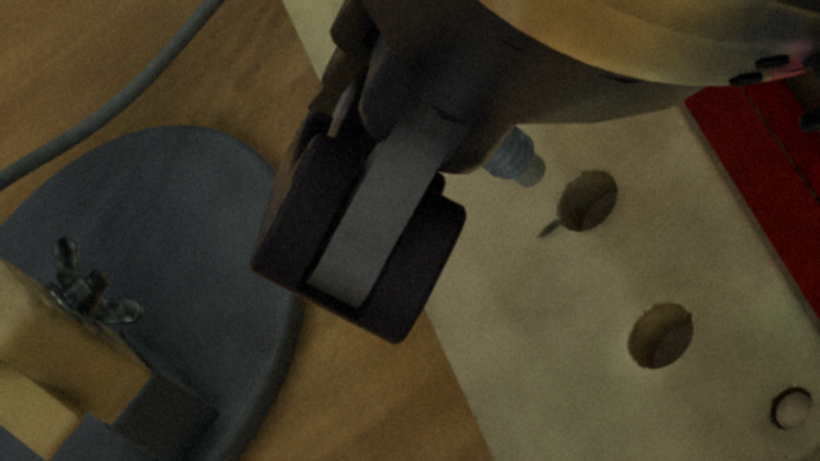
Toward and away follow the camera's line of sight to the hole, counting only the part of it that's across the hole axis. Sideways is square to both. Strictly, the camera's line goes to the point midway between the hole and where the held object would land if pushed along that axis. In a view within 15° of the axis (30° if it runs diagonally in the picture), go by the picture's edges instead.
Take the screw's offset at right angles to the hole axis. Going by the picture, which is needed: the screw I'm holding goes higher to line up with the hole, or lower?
higher
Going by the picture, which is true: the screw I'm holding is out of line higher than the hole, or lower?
lower
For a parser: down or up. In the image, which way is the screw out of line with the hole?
down
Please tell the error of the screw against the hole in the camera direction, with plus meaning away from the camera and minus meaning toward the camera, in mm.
+4.8 mm
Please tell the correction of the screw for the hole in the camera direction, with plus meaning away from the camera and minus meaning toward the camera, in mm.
-4.8 mm
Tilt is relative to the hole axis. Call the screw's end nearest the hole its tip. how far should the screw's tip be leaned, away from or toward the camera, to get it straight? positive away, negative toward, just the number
+3°
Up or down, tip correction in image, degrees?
Down 2°
